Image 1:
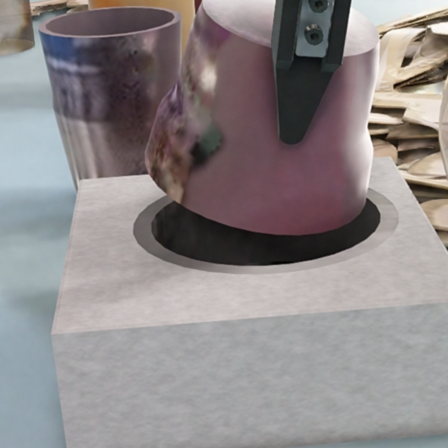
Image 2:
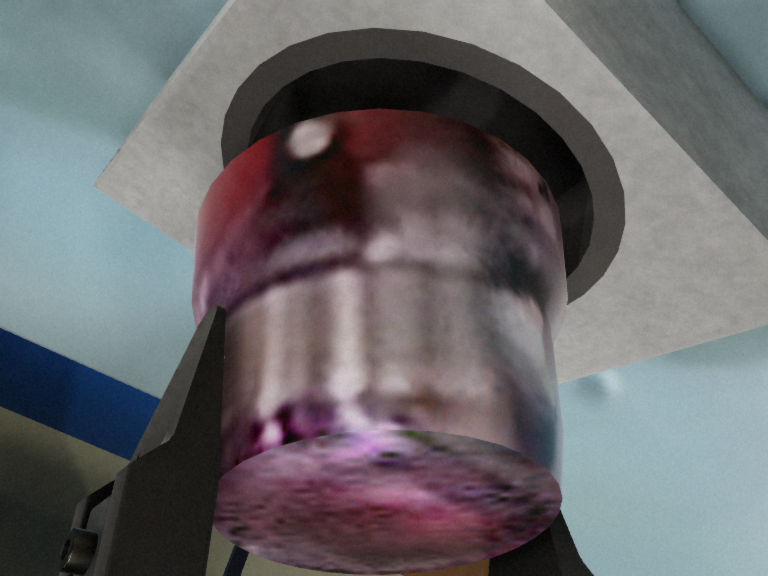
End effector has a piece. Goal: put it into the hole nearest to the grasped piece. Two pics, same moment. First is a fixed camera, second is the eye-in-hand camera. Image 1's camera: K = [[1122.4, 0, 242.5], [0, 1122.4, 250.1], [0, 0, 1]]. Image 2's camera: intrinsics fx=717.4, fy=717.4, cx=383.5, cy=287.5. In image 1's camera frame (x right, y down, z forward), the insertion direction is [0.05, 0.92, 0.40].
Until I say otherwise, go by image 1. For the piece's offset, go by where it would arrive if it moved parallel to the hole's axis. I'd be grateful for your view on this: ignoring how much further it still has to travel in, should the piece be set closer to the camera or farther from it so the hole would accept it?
closer

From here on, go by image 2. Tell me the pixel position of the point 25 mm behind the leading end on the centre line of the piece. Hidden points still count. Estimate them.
[381, 348]

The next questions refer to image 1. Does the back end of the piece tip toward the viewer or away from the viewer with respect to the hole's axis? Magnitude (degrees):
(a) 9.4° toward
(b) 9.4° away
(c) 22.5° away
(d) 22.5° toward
a

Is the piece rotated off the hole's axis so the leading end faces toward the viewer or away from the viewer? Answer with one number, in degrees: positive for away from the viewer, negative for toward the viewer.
9.4

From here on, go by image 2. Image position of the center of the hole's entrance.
[412, 209]

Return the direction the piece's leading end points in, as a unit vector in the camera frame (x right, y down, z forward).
[-0.02, -0.77, 0.64]

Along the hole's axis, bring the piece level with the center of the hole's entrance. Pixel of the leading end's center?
[397, 206]

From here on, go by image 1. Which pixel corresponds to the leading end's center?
[256, 172]

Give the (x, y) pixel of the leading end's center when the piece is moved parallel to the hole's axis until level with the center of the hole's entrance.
[258, 216]

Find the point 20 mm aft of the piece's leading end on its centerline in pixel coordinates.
[267, 124]

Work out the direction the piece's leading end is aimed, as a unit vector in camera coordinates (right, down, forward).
[-0.19, 0.83, 0.53]

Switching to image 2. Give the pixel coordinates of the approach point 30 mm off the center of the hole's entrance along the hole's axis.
[380, 307]

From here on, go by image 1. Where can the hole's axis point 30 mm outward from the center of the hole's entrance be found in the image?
[261, 141]

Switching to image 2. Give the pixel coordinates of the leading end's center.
[379, 259]

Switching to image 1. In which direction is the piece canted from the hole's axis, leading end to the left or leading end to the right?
left

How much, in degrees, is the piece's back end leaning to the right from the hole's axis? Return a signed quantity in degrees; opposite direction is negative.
14.0

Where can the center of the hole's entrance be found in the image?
[265, 218]

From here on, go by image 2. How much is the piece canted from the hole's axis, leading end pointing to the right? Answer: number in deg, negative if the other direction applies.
-15.3
